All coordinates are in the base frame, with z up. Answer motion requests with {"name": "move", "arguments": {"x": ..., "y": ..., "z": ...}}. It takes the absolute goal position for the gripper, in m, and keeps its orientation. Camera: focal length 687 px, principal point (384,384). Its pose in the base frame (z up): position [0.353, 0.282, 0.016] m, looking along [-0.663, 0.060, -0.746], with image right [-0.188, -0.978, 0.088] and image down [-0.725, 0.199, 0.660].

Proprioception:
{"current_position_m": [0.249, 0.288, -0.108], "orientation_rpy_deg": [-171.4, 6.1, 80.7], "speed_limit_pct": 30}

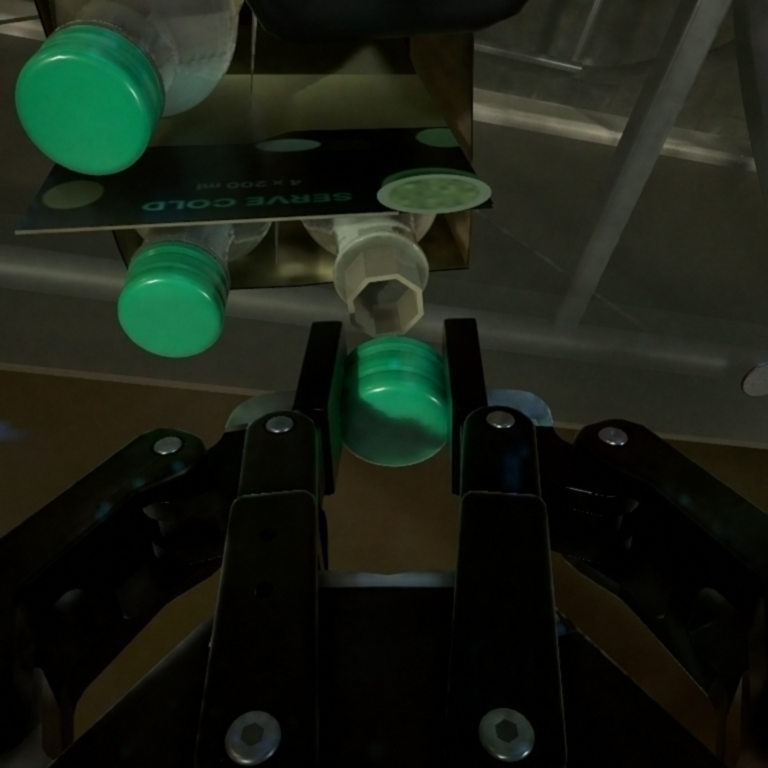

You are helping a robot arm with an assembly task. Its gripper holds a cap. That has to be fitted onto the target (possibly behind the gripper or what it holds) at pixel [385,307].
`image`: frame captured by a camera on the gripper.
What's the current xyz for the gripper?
[0.249, 0.288, -0.108]
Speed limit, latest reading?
30%
